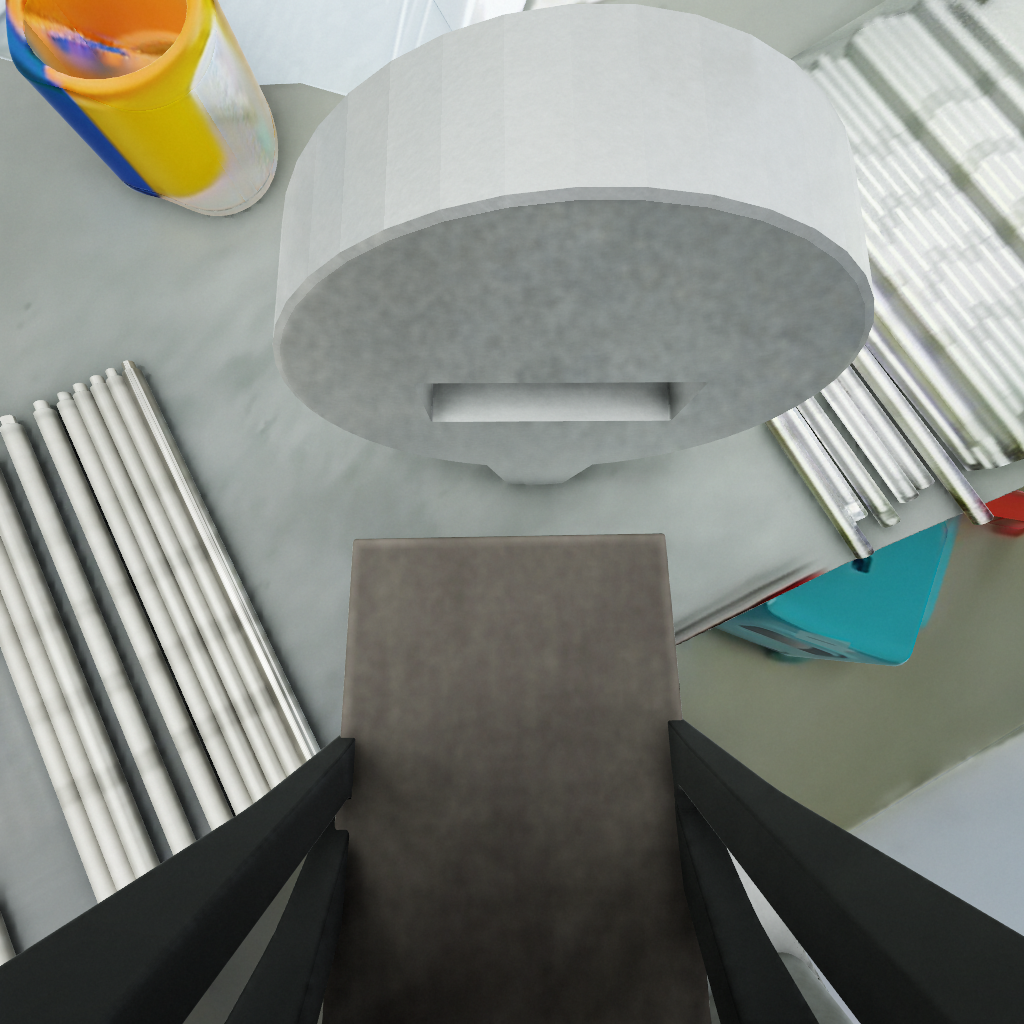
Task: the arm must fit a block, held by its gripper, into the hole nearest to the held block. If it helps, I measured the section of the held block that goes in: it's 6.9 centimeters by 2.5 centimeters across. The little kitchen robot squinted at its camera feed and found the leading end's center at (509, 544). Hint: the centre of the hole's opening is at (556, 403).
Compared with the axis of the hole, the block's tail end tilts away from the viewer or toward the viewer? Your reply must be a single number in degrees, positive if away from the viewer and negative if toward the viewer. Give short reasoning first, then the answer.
Leading end at (509, 544)
50 mm back along its center line: (513, 768)
If it were straight, that would be at (511, 762)
The difference has a component of 6.4 px toward the viewer
At about 1.72 px/mm, that's 6.4 / 1.72 = 3.7 mm
Its tail end leans asin(3.7 / 50) = 4° that way, so its leading end points away from the viewer
So: -4

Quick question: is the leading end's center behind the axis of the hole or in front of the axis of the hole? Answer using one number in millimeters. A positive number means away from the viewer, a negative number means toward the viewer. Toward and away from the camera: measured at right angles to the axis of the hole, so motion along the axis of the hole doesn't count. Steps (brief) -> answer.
Leading end at (509, 544), hole at (556, 403)
Gap along the axis ≈ 37.1 mm
Pushed straight in, it lands at (508, 401)
Its miss has a component of 3.9 px toward the viewer
Scale that way ≈ 1.5 px/mm
Offset = 3.9 / 1.5 = 2.6 mm
So: -2.6

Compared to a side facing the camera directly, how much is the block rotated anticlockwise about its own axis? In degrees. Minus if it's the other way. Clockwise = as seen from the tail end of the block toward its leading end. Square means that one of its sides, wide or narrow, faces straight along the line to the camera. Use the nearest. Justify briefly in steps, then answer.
Across its leading end, its midline runs from (369, 547) to (650, 542)
Square to the camera, that would run from (369, 546) to (649, 542)
So it's rolled about 1° anticlockwise
So: 1

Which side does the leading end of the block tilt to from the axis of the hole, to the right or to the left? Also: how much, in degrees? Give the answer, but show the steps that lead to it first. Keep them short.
Leading end at (509, 544)
50 mm back along its center line: (513, 768)
If it were straight, that would be at (511, 762)
The difference has a component of 2.5 px to the right
At about 4.44 px/mm, that's 2.5 / 4.44 = 0.6 mm
Its tail end leans asin(0.6 / 50) = 1° that way, so its leading end points to the left
So: left, 1°

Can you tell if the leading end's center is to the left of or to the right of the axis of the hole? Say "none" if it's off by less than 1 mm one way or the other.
left

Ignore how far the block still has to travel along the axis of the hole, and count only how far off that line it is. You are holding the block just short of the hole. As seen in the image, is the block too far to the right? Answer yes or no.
No
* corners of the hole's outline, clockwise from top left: (413, 383), (708, 382), (671, 420), (431, 421)
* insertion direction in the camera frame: [-0.01, -0.99, 0.16]
